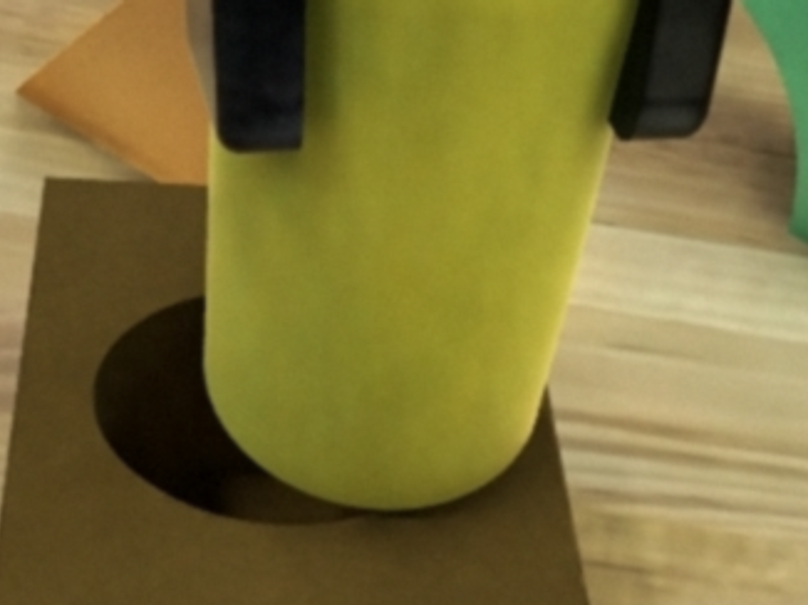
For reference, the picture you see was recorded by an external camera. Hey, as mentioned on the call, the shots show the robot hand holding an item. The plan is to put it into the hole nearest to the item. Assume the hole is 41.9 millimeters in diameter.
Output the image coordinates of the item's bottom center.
(374, 373)
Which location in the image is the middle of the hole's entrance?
(277, 399)
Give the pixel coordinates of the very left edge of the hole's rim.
(91, 382)
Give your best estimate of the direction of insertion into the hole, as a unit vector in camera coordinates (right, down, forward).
[-0.11, 0.70, 0.70]
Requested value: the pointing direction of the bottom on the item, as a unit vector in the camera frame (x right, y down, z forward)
[-0.14, 0.55, 0.82]
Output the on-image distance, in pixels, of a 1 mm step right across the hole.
8.8
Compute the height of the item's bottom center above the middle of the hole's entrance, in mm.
5.3 mm
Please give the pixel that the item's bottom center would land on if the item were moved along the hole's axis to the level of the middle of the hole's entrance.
(370, 409)
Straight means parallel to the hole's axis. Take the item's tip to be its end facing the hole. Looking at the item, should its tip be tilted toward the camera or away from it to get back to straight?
toward
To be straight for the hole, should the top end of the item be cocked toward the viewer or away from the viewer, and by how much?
Away from the viewer, 11°
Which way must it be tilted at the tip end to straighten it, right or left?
right
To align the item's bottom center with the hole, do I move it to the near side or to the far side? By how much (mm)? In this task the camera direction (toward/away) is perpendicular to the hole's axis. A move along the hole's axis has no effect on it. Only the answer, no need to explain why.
Far side, 0.4 mm
